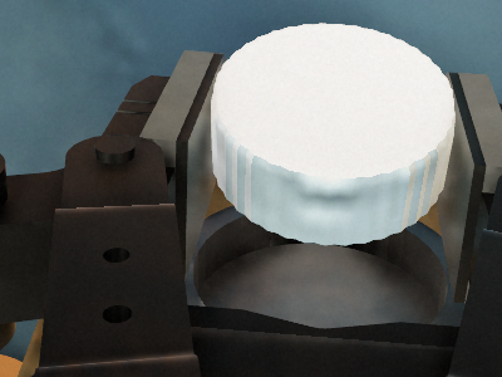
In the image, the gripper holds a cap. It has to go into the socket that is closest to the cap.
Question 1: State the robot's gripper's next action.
Tilt the cap's rear end 16 deg away from the viewer, pivoting on its leading end. Move the cap 6 mm toward the viewer. Then guide it straight in.
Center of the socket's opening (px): (320, 270)
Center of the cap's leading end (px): (329, 156)
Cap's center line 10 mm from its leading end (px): (333, 111)
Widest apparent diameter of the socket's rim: 254 px
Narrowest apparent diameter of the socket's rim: 149 px
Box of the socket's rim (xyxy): [193, 205, 447, 354]
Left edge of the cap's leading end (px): (212, 146)
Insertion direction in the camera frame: [-0.07, 0.92, 0.38]
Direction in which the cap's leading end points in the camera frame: [-0.06, 0.78, 0.62]
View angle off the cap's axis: 47 deg
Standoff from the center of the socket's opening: 18 mm
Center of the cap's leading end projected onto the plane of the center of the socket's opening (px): (322, 250)
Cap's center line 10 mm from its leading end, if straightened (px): (334, 102)
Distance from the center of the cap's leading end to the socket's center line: 6 mm
